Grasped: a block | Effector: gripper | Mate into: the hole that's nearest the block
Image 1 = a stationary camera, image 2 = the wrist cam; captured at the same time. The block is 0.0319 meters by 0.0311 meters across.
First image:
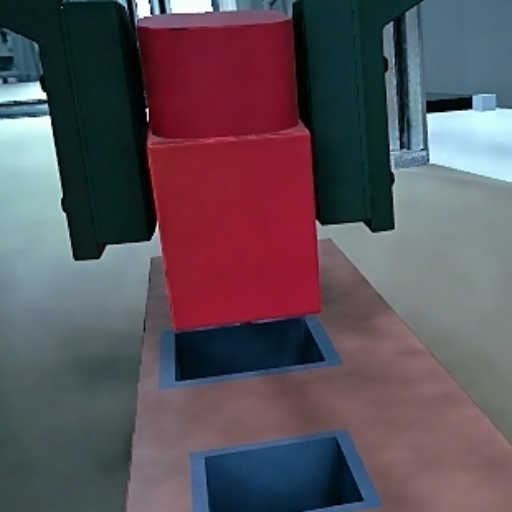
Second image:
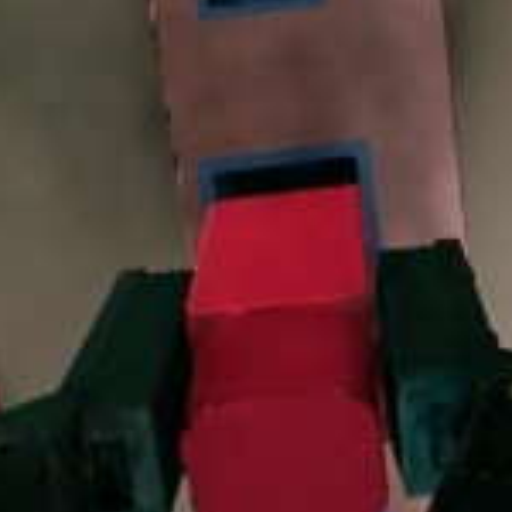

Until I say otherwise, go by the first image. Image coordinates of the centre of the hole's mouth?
(245, 346)
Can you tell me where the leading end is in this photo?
(242, 292)
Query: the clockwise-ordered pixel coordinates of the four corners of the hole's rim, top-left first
(174, 333), (303, 317), (326, 361), (175, 381)
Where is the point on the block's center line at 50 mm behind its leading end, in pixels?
(218, 63)
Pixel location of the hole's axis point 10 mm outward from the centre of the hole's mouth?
(240, 305)
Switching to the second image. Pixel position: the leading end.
(294, 259)
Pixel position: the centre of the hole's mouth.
(293, 233)
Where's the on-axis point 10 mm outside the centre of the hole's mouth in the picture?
(291, 251)
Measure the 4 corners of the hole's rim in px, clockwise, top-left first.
(212, 173), (355, 155), (372, 291), (233, 308)
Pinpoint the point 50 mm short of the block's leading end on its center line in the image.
(288, 432)
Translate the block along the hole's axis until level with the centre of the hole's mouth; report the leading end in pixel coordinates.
(297, 234)
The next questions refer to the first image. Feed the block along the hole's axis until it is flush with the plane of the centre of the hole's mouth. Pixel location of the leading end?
(248, 346)
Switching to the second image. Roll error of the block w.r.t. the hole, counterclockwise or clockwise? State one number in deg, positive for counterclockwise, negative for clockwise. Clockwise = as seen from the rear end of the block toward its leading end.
0
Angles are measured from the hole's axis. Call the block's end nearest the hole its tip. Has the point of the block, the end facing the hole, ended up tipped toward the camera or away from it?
Toward the camera
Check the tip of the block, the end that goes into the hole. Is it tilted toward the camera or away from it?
Toward the camera
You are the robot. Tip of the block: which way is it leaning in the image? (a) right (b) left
b
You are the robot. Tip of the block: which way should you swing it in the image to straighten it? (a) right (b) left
a
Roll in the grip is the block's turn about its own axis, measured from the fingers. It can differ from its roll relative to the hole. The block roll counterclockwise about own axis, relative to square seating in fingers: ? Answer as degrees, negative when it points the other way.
1
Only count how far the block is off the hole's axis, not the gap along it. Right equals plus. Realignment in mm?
-0.8 mm
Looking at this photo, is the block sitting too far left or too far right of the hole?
It's sitting too far right.
